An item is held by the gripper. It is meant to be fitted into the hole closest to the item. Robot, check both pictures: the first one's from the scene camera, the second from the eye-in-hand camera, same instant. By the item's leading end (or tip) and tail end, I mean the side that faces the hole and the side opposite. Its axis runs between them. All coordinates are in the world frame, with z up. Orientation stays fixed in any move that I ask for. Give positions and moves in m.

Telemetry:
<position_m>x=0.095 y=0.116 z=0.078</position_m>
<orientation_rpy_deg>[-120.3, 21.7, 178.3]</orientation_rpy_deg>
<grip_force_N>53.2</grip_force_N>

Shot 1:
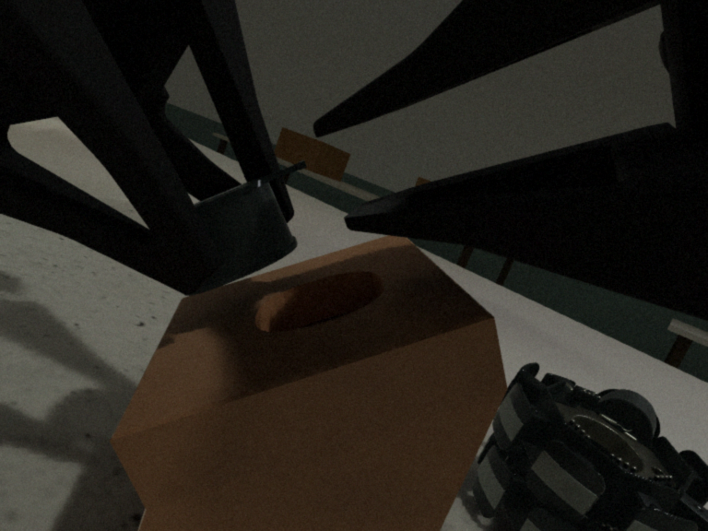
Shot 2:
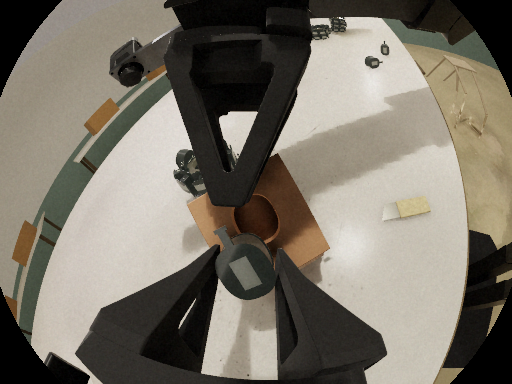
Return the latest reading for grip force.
53.2 N
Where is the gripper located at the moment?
x=0.095 y=0.116 z=0.078
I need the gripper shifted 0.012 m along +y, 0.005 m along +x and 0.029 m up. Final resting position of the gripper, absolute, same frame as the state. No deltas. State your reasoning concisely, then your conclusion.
Now at x=0.095 y=0.116 z=0.078
Move by x=0.005 y=0.012 z=0.029
x: 0.095 + 0.005 = 0.100
y: 0.116 + 0.012 = 0.128
z: 0.078 + 0.029 = 0.107
Answer: x=0.100 y=0.128 z=0.107
